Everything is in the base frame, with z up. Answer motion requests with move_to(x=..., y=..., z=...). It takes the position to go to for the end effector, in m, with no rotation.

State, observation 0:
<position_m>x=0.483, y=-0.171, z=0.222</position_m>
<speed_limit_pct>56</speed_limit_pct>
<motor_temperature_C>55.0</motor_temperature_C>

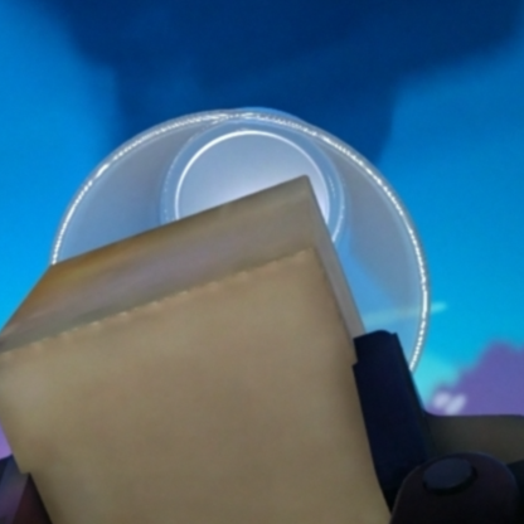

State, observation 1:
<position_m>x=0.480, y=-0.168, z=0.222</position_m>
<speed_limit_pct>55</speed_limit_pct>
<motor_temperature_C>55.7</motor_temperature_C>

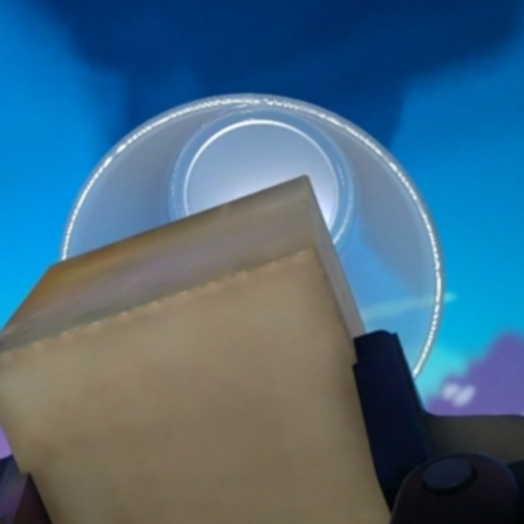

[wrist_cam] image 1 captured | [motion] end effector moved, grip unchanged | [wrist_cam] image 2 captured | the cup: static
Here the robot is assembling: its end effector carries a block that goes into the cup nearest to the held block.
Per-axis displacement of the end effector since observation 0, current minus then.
x=-0.003, y=0.003, z=0.000
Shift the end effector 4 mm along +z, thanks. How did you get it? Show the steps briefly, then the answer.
Now at x=0.480, y=-0.168, z=0.222
Move by x=0.000, y=0.000, z=0.004
x: 0.480 + 0.000 = 0.480
y: -0.168 + 0.000 = -0.168
z: 0.222 + 0.004 = 0.226
So: move_to(x=0.480, y=-0.168, z=0.226)
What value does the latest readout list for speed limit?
55%
